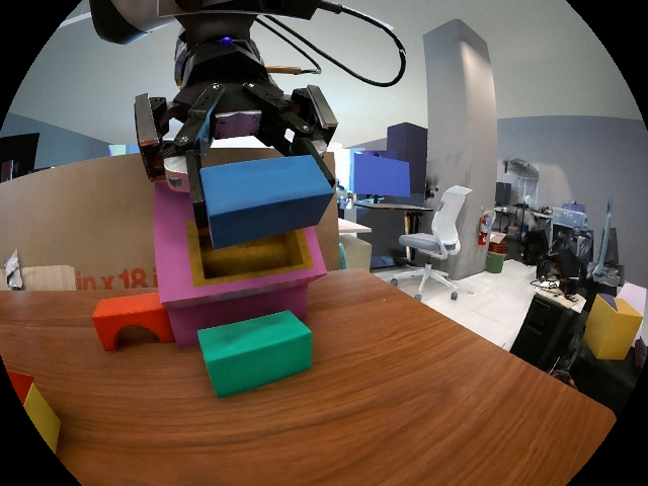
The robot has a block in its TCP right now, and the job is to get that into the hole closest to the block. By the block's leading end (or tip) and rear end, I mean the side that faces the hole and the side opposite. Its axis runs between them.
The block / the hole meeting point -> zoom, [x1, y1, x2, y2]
[160, 130, 350, 320]
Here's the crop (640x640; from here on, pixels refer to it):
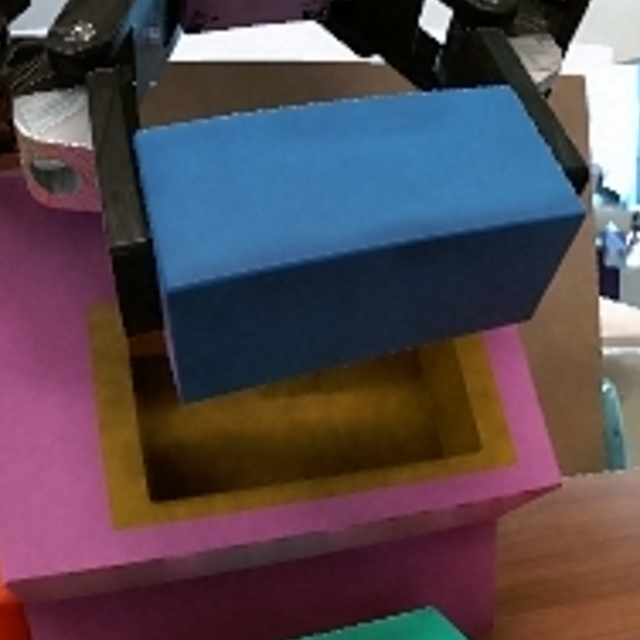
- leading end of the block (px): [339, 288]
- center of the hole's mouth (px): [309, 389]
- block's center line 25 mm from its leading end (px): [359, 183]
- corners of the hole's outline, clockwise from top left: [125, 320], [442, 298], [484, 452], [150, 504]
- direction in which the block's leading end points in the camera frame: [-0.32, 0.49, 0.81]
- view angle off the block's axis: 37°
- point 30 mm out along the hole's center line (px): [357, 319]
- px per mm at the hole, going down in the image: 5.1
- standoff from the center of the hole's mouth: 21 mm
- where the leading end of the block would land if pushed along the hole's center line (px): [308, 340]
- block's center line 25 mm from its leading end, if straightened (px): [391, 207]
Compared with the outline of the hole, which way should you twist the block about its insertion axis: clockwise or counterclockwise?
Twist it clockwise.
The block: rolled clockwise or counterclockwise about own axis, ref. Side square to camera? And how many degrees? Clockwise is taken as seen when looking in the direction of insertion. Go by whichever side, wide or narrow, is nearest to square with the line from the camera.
counterclockwise, 26°
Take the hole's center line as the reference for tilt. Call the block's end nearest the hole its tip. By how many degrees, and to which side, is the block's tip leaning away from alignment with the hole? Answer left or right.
11 degrees, right
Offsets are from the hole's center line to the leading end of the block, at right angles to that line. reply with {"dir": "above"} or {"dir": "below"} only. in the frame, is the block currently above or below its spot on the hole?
{"dir": "above"}
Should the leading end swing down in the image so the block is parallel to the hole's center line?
no
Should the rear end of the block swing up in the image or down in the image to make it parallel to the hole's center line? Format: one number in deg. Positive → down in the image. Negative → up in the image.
7
